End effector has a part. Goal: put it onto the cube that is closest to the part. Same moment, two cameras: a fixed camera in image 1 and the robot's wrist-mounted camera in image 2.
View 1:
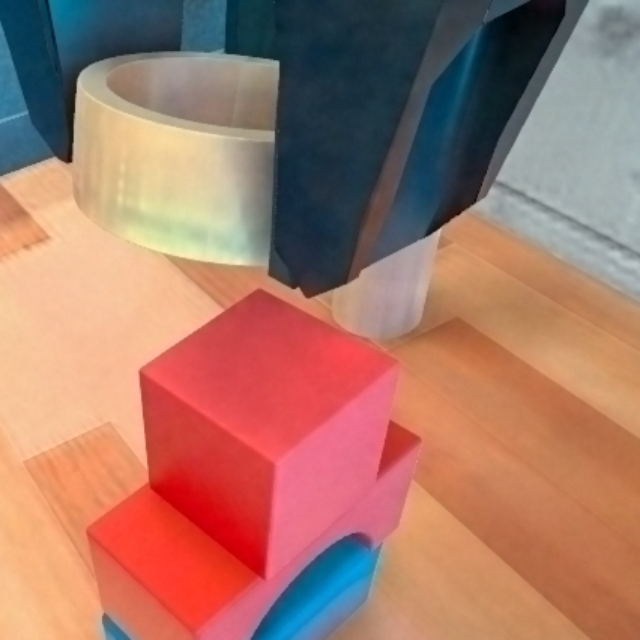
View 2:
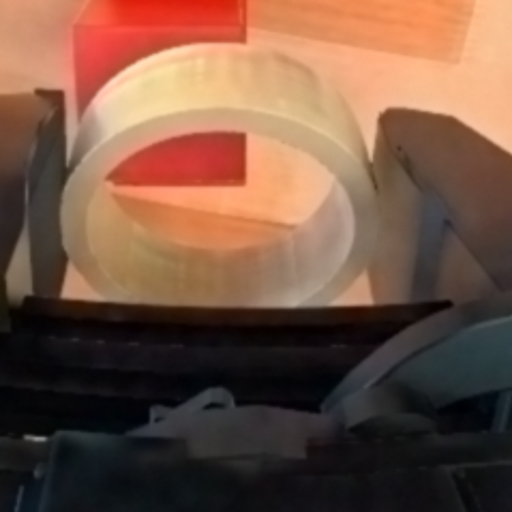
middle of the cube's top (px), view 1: (266, 363)
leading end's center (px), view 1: (217, 201)
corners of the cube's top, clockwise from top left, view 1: (135, 368), (259, 283), (405, 358), (275, 464)
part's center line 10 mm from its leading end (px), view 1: (229, 127)
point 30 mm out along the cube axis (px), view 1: (274, 188)
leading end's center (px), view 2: (219, 165)
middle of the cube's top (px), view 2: (159, 108)
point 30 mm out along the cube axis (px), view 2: (146, 184)
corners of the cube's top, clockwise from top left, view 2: (69, 25), (244, 24), (246, 183), (80, 183)
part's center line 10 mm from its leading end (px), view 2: (220, 212)
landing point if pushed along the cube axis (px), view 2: (217, 105)
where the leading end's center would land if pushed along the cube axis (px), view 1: (219, 337)
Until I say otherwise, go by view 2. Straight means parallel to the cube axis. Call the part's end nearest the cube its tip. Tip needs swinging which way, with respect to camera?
Away from the camera.
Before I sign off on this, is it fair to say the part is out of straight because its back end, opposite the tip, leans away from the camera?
Yes
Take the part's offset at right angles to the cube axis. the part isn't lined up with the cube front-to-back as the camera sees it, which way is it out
forward, toward the camera
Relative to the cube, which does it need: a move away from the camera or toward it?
away
